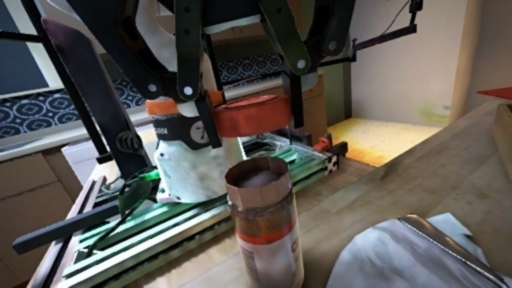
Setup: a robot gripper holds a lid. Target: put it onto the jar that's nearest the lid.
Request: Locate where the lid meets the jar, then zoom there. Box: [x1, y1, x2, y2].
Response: [190, 60, 340, 210]
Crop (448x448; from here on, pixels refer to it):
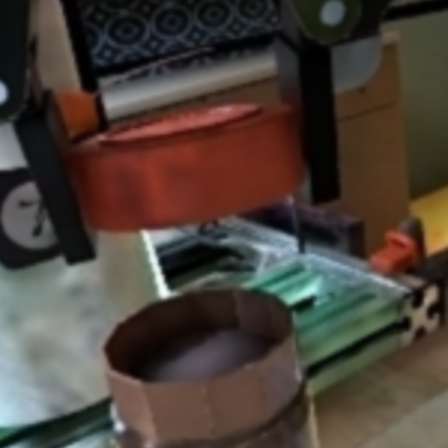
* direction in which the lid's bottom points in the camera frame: [0.19, 0.93, 0.31]
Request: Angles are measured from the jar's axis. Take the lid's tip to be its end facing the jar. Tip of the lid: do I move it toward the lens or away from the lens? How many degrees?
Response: Away from the lens, 2°
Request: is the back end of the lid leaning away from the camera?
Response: yes
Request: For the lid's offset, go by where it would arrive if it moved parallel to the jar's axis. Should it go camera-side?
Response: Yes.
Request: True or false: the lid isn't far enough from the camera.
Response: False
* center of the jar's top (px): x=195, y=329
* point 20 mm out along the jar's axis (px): x=179, y=256
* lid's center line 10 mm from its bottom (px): x=184, y=155
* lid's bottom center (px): x=192, y=195
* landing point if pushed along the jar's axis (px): x=214, y=306
